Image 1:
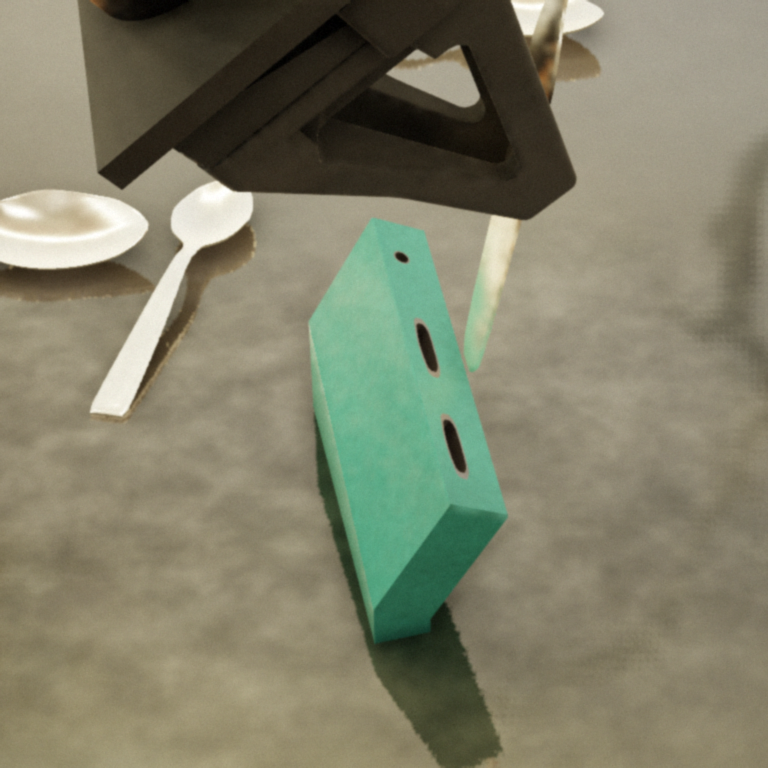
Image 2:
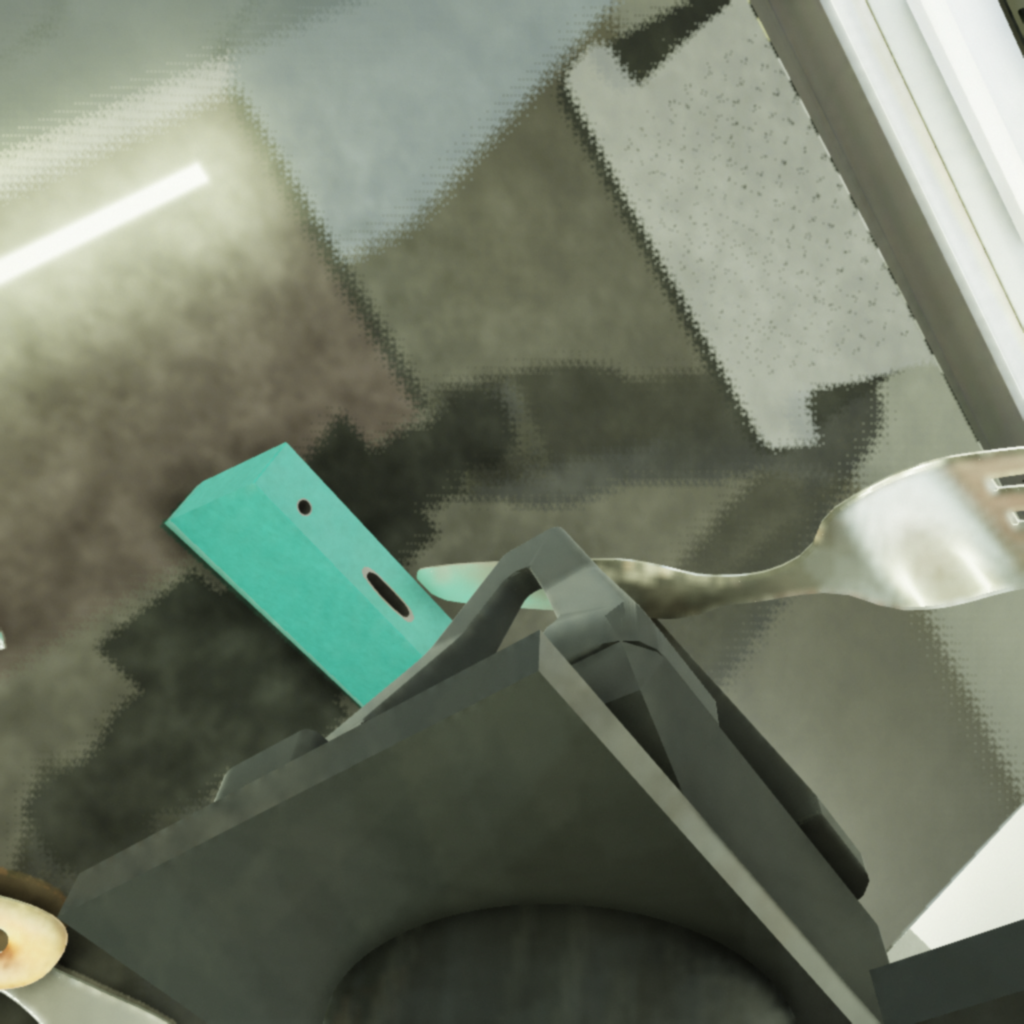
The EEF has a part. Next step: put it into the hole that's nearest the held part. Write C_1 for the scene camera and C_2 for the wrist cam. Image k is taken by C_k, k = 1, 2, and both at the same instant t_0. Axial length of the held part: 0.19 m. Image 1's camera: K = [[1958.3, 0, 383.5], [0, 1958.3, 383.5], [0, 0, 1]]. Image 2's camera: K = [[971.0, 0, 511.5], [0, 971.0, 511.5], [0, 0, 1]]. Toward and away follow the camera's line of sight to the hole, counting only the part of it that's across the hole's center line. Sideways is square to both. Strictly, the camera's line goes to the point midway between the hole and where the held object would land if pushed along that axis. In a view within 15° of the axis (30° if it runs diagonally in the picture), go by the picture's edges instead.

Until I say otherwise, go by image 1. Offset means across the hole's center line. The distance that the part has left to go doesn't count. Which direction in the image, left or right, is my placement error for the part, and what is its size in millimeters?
Right, 10.1 mm
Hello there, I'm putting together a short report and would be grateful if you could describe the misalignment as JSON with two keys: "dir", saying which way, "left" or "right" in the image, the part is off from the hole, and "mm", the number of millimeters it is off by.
{"dir": "right", "mm": 10.1}
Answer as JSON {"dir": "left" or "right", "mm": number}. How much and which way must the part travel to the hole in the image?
{"dir": "left", "mm": 10.1}
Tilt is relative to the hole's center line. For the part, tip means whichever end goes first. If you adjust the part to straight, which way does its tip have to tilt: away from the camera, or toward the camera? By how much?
Toward the camera, 7 degrees
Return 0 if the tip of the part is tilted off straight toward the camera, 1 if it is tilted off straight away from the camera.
1
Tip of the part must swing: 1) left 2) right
1
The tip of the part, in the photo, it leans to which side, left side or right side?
right
